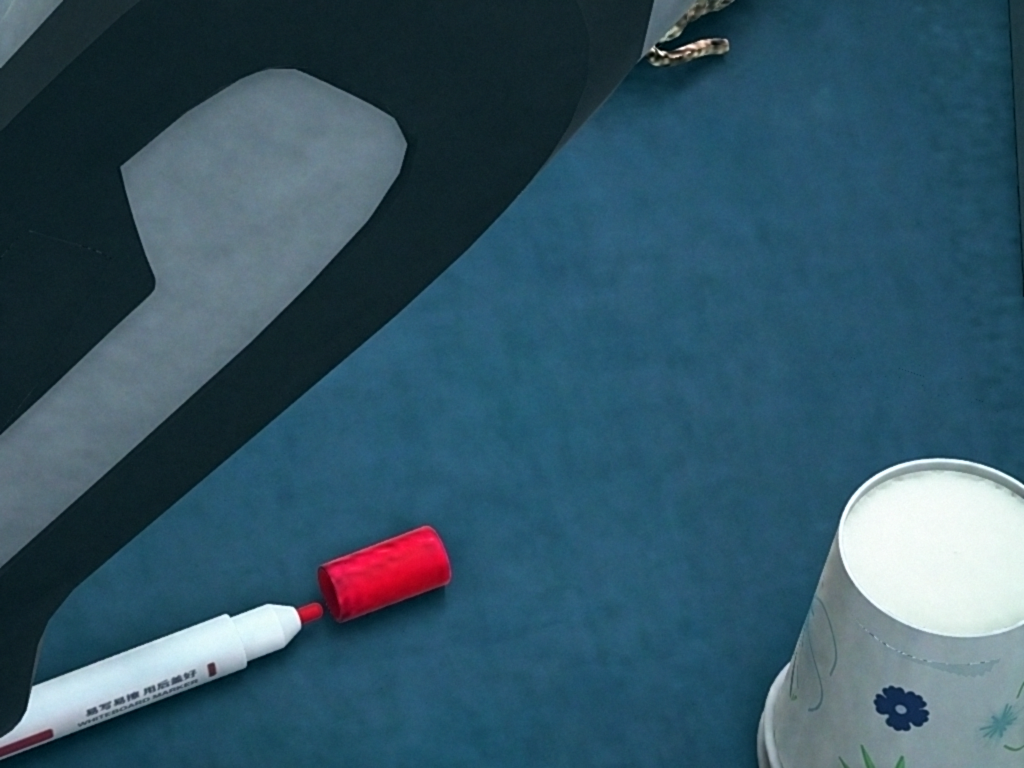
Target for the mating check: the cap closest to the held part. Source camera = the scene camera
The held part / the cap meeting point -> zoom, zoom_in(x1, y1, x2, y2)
zoom_in(190, 510, 370, 690)
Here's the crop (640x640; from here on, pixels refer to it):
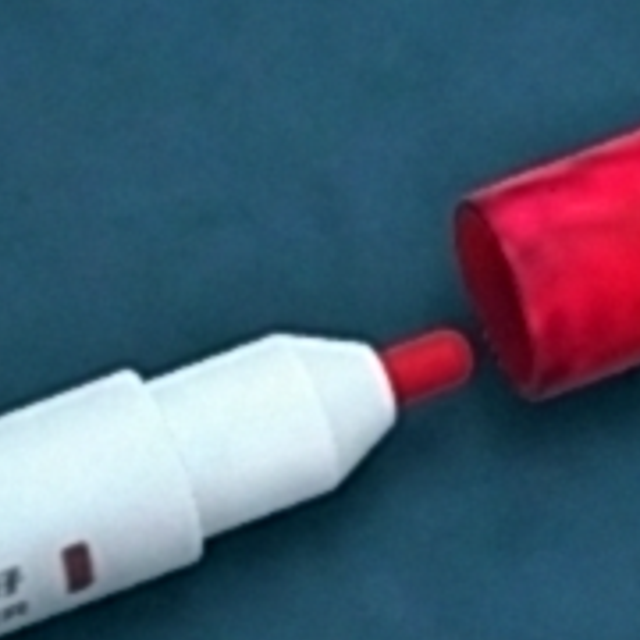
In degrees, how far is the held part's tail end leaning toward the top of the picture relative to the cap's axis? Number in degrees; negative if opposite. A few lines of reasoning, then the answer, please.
Leading end at x=468, y=350
30 mm back along its center line: x=85, y=493
If it were straight, that would be at x=84, y=493
The difference has a component of 0.6 px toward the bottom of the picture
At about 14.02 px/mm, that's 0.6 / 14.02 = 0.0 mm
Its tail end leans asin(0.0 / 30) = 0° that way
So: 0
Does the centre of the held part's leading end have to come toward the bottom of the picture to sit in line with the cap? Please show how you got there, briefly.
Leading end at x=468, y=350, cap at x=495, y=301
Gap along the axis ≈ 3.1 mm
Pushed straight in, it lands at x=508, y=335
Its miss has a component of 36.2 px toward the bottom of the picture
Scale that way ≈ 13.85 px/mm
Offset = 36.2 / 13.85 = 2.6 mm
So: no
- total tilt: 1°
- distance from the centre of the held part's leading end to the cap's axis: 2.6 mm
